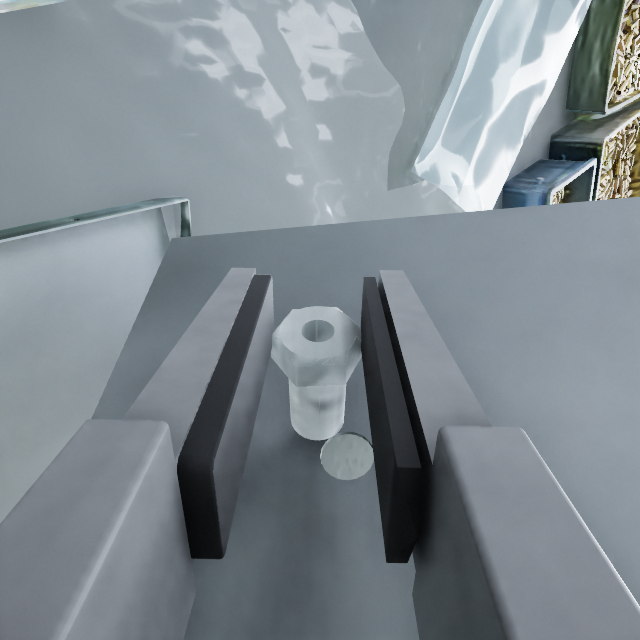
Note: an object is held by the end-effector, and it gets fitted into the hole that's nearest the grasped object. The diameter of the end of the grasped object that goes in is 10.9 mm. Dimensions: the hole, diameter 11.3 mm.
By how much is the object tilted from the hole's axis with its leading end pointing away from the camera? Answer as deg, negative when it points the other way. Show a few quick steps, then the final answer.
If it were straight, the object would be seen about 35° from end-on
It's seen about 37° from end-on
Its back end leans 37 - 35 = 2° away from the camera, so its leading end points toward the camera
Answer: -2
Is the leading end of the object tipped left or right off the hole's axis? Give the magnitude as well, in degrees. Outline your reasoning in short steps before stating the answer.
Leading end at (317, 419)
20 mm back along its center line: (317, 351)
If it were straight, that would be at (304, 354)
The difference has a component of 13.8 px right
At about 5.58 px/mm, that's 13.8 / 5.58 = 2.5 mm
Its back end leans asin(2.5 / 20) = 7° that way, so its leading end points left
Answer: left, 7 degrees
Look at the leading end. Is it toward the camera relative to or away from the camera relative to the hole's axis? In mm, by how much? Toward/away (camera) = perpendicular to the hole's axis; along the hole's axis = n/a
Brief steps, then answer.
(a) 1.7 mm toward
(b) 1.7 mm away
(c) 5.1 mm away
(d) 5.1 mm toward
Leading end at (317, 419), hole at (347, 455)
Gap along the axis ≈ 7.0 mm
Pushed straight in, it lands at (321, 438)
Its miss has a component of 20.9 px away from the camera
Scale that way ≈ 4.11 px/mm
Offset = 20.9 / 4.11 = 5.1 mm
Answer: c
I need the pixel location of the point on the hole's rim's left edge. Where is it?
(320, 459)
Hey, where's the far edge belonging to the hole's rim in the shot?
(342, 432)
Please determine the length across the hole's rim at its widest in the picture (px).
54 px
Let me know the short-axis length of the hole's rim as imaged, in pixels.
48 px
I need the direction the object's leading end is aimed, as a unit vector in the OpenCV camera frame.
[-0.01, 0.76, 0.65]
